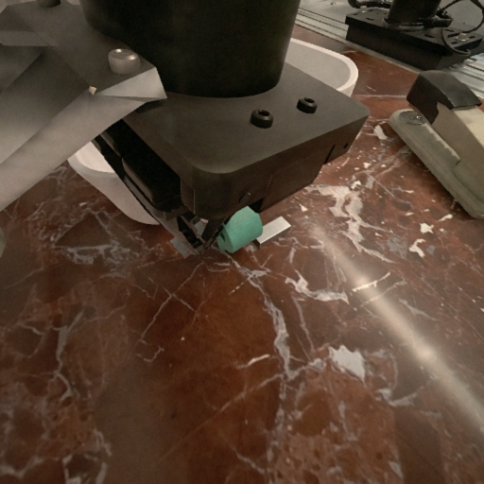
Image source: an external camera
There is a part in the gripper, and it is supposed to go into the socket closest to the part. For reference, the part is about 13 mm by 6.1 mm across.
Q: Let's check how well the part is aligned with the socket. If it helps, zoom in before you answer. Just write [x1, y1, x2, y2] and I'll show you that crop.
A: [130, 160, 230, 260]
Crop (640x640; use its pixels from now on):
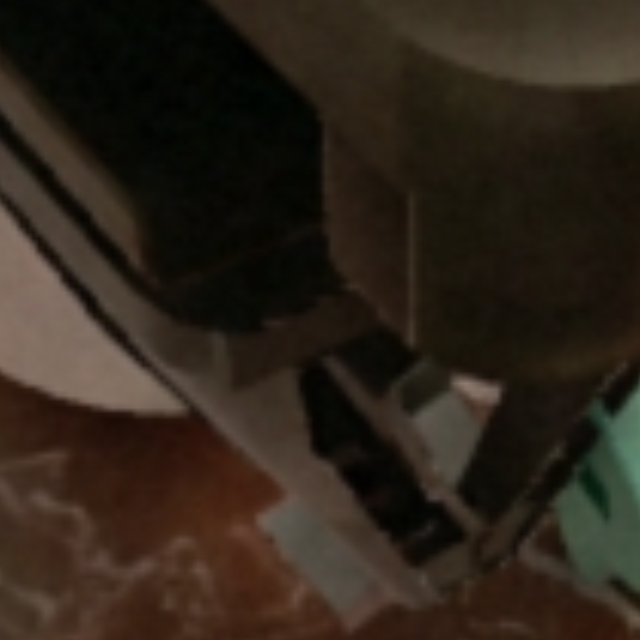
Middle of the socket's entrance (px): [569, 454]
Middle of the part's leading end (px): [487, 442]
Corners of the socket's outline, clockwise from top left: [529, 381], [608, 492], [608, 525], [533, 418]
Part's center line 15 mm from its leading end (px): [370, 528]
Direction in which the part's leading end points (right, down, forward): [0.73, -0.60, 0.33]
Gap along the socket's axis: 6 mm
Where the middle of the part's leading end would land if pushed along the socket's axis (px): [539, 414]
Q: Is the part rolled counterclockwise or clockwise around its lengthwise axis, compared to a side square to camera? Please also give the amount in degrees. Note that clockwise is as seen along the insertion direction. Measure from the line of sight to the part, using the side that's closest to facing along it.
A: 22 deg counterclockwise
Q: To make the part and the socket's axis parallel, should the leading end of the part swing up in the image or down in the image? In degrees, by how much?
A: 8 deg down
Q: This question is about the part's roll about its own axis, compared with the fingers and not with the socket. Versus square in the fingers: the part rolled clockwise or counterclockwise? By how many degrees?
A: 8 deg clockwise
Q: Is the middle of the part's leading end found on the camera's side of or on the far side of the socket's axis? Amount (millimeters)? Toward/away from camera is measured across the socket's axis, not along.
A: Unclear from this view: somewhere between 0 mm and 12 mm to the far side. A closer look or another angle would help.
